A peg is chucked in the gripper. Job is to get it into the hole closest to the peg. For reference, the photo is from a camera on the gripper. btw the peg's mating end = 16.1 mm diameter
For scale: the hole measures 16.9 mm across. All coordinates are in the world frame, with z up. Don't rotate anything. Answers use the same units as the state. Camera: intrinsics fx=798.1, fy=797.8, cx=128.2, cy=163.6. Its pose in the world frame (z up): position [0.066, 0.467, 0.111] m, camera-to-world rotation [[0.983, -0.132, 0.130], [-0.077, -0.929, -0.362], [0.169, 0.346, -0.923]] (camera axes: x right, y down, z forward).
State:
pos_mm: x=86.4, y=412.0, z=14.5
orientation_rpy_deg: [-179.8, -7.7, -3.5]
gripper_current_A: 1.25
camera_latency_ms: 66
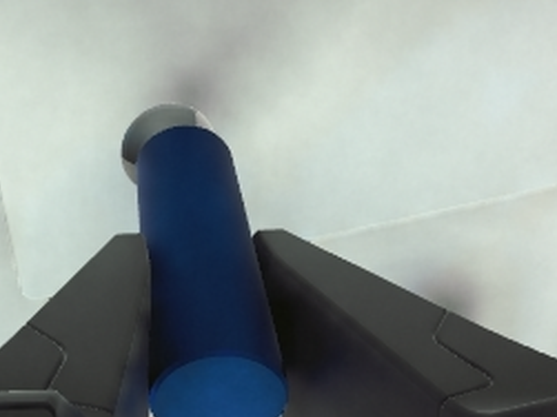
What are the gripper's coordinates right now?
x=86.4, y=412.0, z=14.5

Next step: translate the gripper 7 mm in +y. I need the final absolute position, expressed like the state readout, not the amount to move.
x=86.4, y=419.0, z=14.5
